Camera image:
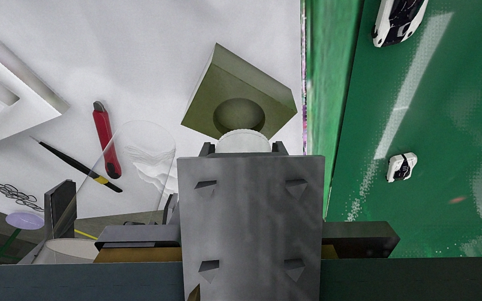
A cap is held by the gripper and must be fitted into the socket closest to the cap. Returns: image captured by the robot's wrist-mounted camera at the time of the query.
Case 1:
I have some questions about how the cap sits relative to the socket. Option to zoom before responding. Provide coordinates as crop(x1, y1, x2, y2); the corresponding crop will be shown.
crop(160, 60, 280, 180)
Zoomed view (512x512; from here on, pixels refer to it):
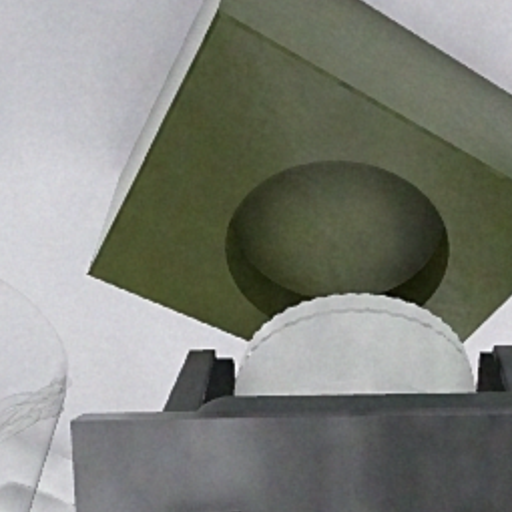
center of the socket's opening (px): (337, 257)
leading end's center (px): (354, 380)
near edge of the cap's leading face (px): (357, 292)
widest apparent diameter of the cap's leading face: 232 px
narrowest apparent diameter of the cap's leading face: 158 px
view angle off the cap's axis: 47.3°
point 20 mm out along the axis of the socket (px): (335, 331)
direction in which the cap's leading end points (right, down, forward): [-0.01, -0.74, 0.67]
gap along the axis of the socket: 31 mm
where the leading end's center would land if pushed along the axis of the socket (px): (355, 260)
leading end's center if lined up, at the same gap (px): (333, 377)
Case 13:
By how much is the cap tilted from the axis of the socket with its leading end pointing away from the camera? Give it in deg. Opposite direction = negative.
1.0
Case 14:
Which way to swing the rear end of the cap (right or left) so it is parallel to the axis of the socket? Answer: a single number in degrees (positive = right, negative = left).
-1.2
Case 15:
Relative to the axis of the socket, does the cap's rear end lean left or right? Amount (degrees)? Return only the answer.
1.2° right
